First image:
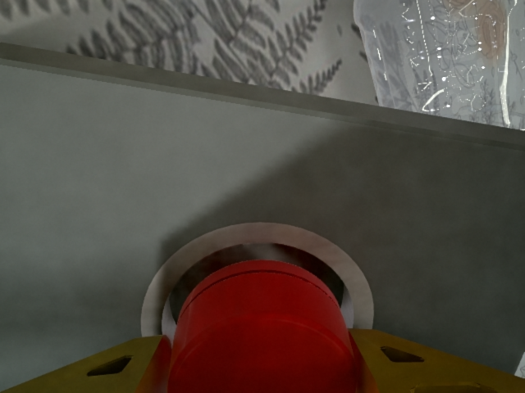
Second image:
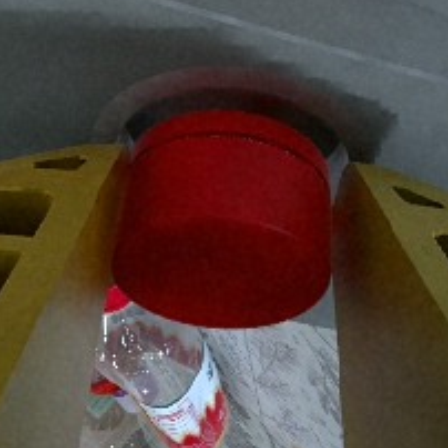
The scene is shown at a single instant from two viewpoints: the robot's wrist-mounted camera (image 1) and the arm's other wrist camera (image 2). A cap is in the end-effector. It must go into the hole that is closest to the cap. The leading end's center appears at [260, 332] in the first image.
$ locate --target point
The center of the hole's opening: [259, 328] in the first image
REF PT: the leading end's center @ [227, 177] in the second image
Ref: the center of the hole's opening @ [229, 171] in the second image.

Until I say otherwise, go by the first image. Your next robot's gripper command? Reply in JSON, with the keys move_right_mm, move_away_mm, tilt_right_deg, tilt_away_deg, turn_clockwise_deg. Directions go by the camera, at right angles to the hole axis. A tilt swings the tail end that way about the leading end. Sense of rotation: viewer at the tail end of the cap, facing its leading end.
{"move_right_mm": -0.2, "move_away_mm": 0.1, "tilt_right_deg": 0, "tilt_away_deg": 0, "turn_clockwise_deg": 0}
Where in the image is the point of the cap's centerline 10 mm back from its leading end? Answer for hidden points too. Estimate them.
[262, 369]
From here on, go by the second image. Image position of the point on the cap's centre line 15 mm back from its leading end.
[218, 269]
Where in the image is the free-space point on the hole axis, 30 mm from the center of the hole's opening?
[212, 371]
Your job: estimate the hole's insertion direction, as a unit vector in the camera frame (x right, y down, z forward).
[0.05, -0.72, 0.69]
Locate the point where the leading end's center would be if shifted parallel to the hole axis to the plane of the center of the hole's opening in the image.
[227, 171]
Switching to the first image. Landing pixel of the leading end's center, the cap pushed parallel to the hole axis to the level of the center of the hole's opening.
[260, 328]
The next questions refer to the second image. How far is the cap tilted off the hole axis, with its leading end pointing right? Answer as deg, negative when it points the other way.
0
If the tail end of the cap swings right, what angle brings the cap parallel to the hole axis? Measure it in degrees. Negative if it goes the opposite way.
0
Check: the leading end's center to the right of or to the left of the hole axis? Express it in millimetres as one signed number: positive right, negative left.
0
